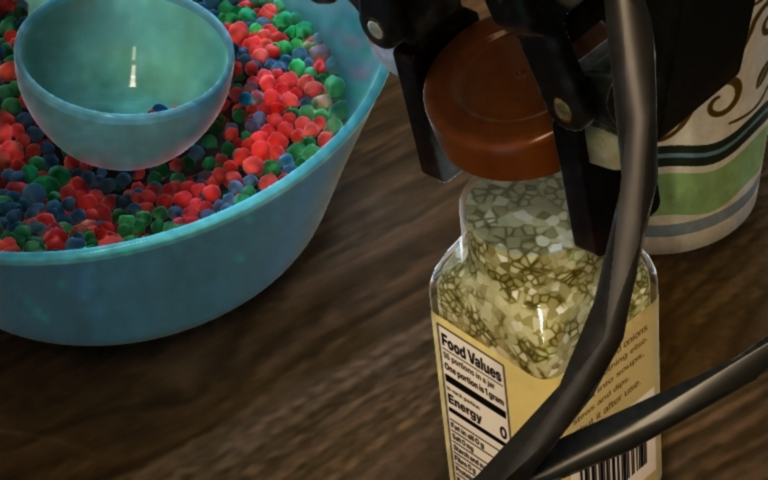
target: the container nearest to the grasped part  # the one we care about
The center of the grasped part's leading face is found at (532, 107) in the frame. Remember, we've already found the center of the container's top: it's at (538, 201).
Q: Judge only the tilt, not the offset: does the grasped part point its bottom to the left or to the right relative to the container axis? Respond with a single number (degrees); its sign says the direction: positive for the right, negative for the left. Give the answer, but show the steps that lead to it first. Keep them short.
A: Bottom at (532, 107)
10 mm back along its center line: (521, 76)
If it were straight, that would be at (530, 72)
The difference has a component of 9.0 px to the left
At about 4.56 px/mm, that's 9.0 / 4.56 = 2.0 mm
Its tail end leans asin(2.0 / 10) = 12° that way, so its bottom points to the right
=> 12

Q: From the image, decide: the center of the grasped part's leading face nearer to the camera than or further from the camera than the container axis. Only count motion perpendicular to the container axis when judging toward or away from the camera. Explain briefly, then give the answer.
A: Bottom at (532, 107), container at (538, 201)
Gap along the axis ≈ 29.1 mm
Pushed straight on, it lands at (539, 205)
Its miss has a component of 3.4 px nearer to the camera
Scale that way ≈ 2.87 px/mm
Offset = 3.4 / 2.87 = 1.2 mm
=> Nearer

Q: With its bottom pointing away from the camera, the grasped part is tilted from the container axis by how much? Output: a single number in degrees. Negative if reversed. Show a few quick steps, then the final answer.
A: If it were straight, the grasped part would be seen about 51° from end-on
It's seen about 47° from end-on
Its tail end leans 51 - 47 = 4° nearer to the camera, so its bottom points further from the camera
=> 4
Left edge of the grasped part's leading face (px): (435, 129)
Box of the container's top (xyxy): [458, 150, 617, 255]
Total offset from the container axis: 1.2 mm
